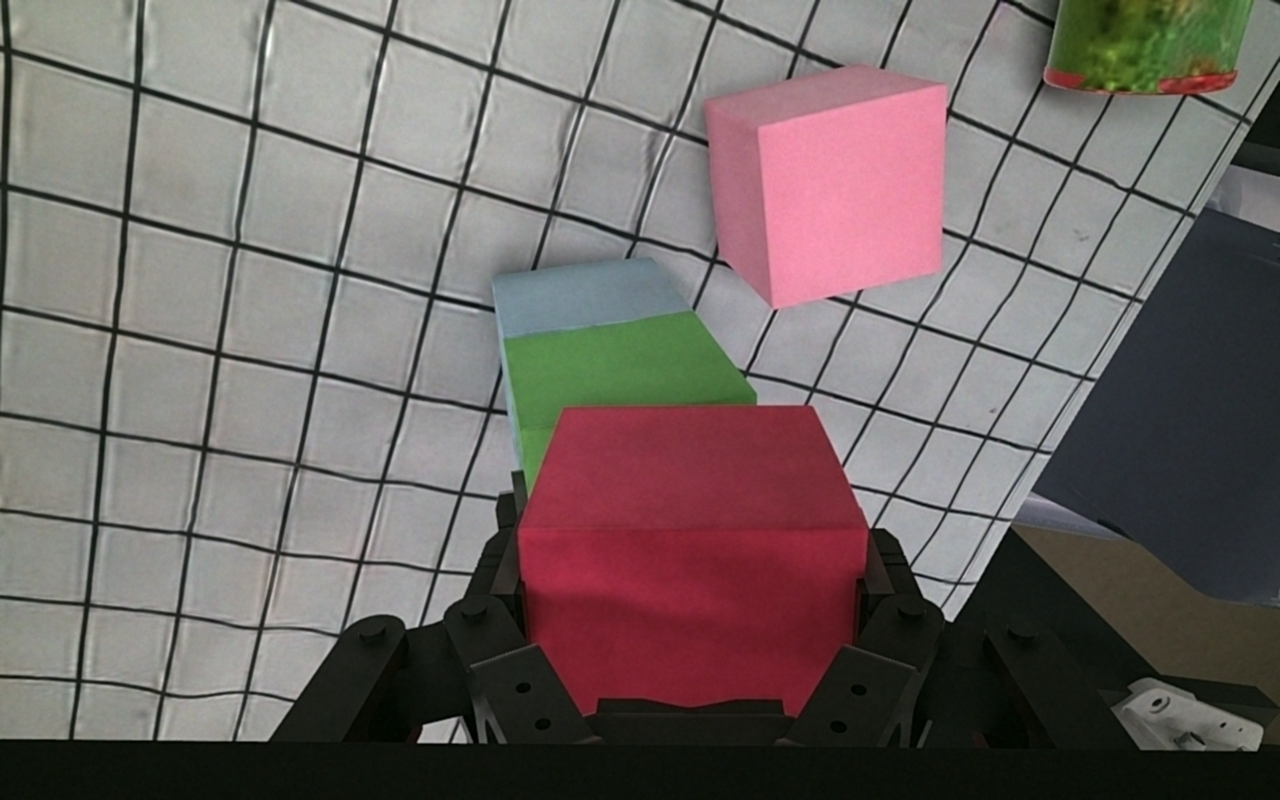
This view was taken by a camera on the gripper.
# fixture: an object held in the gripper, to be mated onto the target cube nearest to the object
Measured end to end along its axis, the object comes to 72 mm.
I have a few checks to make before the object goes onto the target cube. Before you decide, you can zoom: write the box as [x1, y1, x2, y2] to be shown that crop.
[300, 100, 980, 780]
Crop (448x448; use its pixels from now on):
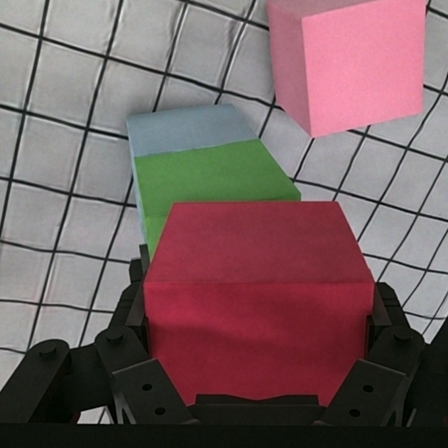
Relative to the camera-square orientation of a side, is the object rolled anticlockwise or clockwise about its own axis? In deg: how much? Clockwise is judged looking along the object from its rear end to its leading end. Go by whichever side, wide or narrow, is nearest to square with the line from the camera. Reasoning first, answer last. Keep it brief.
Across its leading end, its midline runs from [177, 274] to [335, 274]
Square to the camera, that would run from [177, 274] to [335, 274]
So it's rolled about 0°
So: 0°
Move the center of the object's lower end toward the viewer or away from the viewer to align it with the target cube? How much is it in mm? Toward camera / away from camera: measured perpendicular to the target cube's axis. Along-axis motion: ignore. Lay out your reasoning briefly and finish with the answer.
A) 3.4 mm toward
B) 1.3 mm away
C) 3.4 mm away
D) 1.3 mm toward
Leading end at [255, 274], target cube at [229, 268]
Gap along the axis ≈ 16.4 mm
Pushed straight on, it lands at [246, 254]
Its miss has a component of 5.7 px toward the viewer
Scale that way ≈ 1.69 px/mm
Offset = 5.7 / 1.69 = 3.4 mm
So: C
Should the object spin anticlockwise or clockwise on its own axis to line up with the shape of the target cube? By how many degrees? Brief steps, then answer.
Across its leading end, its midline runs from [177, 274] to [335, 274]
Matched to the target cube, that would run from [177, 277] to [335, 272]
So it's rolled about 2° clockwise
So: 2° anticlockwise
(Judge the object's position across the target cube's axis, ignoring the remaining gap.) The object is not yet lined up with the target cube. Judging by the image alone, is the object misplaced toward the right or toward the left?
Toward the right
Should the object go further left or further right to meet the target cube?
left
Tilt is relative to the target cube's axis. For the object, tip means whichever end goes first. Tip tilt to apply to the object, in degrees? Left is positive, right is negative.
+12°
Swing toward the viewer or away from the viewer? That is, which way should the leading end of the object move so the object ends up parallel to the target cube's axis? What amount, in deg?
14° toward
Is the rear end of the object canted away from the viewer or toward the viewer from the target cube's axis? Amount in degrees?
14° toward
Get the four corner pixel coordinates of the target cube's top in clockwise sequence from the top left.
[144, 217], [302, 192], [300, 311], [161, 337]
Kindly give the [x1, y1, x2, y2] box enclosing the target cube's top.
[144, 192, 302, 337]
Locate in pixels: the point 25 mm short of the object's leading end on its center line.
[255, 303]
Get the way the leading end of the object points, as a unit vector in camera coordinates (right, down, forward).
[0.05, -0.34, 0.94]
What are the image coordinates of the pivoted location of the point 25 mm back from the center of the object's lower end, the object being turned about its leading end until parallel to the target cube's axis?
[272, 310]
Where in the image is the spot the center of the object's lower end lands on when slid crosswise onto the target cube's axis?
[237, 289]
